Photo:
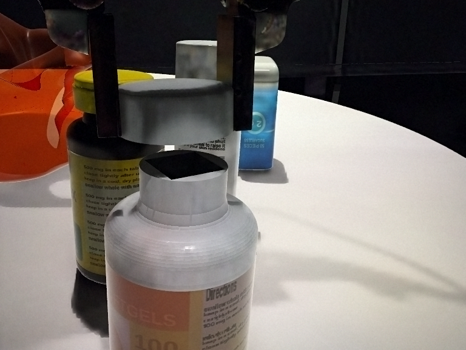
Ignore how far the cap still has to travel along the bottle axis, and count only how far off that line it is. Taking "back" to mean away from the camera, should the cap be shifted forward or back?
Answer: forward
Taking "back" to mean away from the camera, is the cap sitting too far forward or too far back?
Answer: too far back
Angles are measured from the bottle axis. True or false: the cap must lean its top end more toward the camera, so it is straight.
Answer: True
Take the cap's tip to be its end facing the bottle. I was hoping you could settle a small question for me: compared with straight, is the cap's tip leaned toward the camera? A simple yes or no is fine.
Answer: Yes
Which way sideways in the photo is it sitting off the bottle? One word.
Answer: left
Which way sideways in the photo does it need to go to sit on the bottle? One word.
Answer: right
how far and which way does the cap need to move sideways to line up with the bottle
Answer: 2.9 mm right
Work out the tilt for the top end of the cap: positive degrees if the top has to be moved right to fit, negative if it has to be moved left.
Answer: +3°
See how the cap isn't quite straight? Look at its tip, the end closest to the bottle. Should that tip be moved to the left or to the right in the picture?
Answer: Left
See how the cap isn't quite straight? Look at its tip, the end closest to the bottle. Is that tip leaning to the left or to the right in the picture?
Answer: Right
